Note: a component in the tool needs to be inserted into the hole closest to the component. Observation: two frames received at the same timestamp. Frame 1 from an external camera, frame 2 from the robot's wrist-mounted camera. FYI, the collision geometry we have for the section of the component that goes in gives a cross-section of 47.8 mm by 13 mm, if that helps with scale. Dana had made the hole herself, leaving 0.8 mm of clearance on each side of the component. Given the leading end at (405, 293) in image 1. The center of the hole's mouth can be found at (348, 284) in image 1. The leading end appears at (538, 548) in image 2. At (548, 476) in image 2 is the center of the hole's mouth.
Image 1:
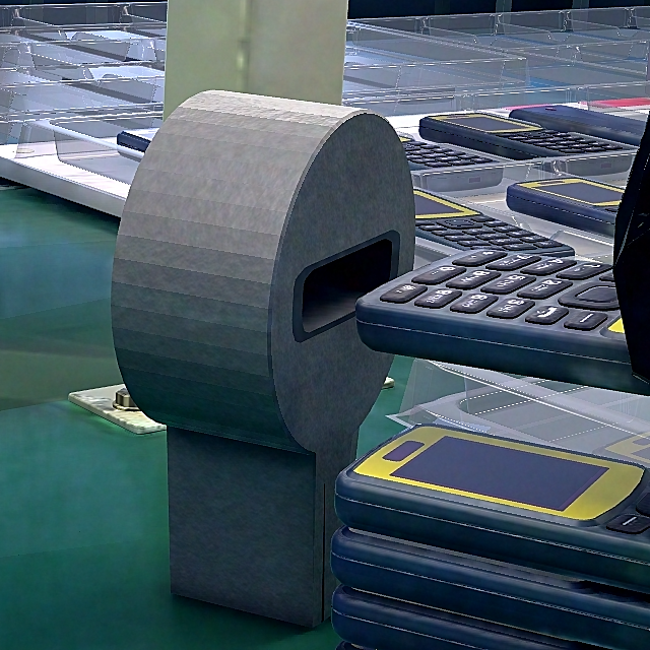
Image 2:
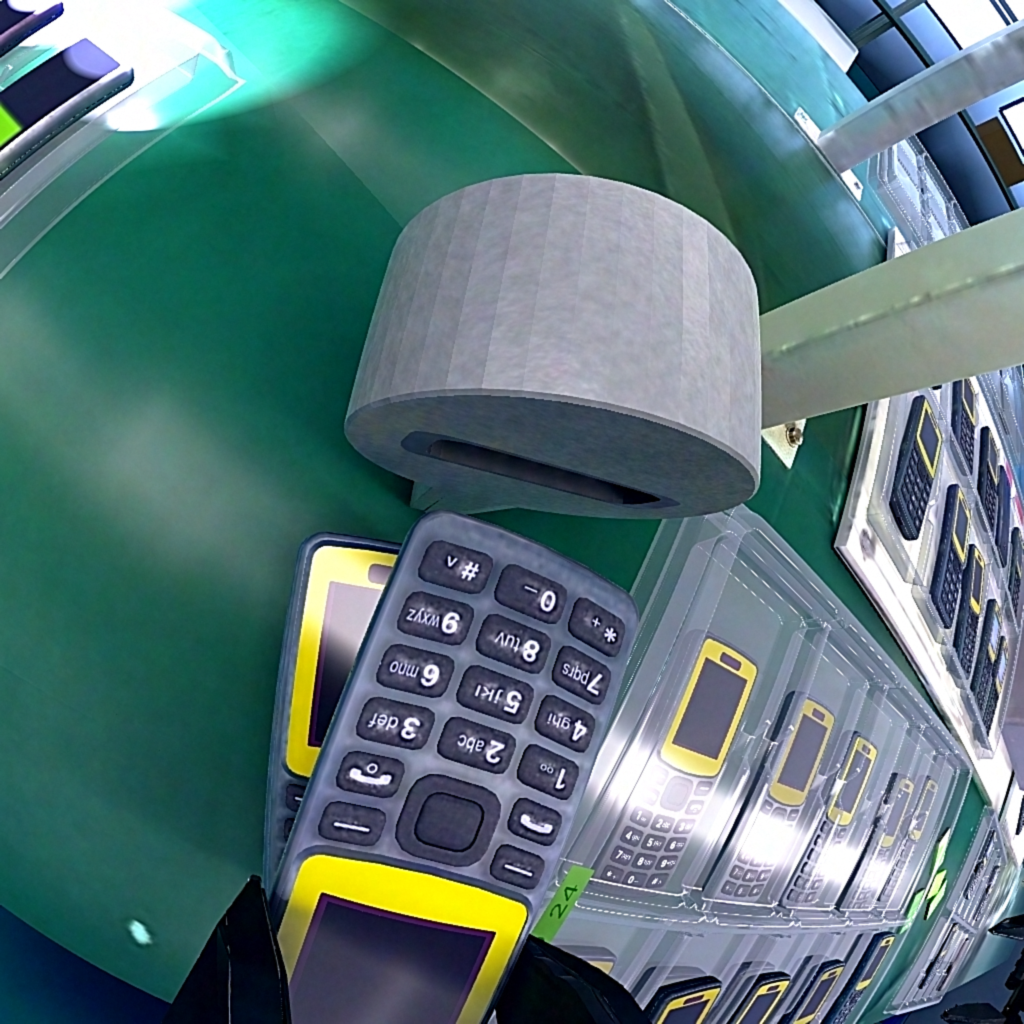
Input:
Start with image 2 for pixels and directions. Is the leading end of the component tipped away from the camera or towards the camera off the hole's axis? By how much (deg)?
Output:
away, 11 degrees
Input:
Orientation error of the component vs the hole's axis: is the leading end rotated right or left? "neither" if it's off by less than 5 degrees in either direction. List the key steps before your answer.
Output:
Leading end at (538, 548)
50 mm back along its center line: (447, 797)
If it were straight, that would be at (499, 796)
The difference has a component of 49.2 px left
At about 5.35 px/mm, that's 49.2 / 5.35 = 9.2 mm
Its tail end leans asin(9.2 / 50) = 11° that way, so its leading end points right
Final answer: right
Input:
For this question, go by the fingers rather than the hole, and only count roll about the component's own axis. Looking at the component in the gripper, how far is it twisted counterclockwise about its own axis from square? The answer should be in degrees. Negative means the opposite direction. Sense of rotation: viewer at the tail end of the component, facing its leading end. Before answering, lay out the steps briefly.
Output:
Across its leading end, its midline runs from (453, 508) to (614, 583)
Square in the fingers, that would run from (458, 505) to (606, 584)
So it's rolled about 9° counterclockwise
Final answer: 9
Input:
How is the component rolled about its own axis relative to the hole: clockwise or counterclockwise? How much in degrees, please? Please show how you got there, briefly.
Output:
Across its leading end, its midline runs from (453, 508) to (614, 583)
Matched to the hole, that would run from (456, 506) to (609, 584)
So it's rolled about 7° counterclockwise
Final answer: counterclockwise, 7 degrees
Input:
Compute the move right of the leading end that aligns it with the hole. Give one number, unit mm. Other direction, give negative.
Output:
0.1
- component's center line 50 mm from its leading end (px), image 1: (591, 319)
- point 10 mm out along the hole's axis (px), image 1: (388, 290)
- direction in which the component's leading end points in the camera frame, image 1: [-0.77, -0.12, 0.63]
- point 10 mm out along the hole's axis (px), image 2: (541, 526)
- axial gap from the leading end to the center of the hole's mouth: 14.3 mm
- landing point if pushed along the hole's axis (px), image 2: (548, 476)
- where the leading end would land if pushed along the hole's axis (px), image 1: (348, 284)
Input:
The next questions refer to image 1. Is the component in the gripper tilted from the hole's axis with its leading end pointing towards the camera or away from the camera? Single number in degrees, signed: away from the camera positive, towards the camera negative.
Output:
15
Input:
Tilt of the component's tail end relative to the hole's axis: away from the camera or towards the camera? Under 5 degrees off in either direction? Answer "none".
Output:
towards
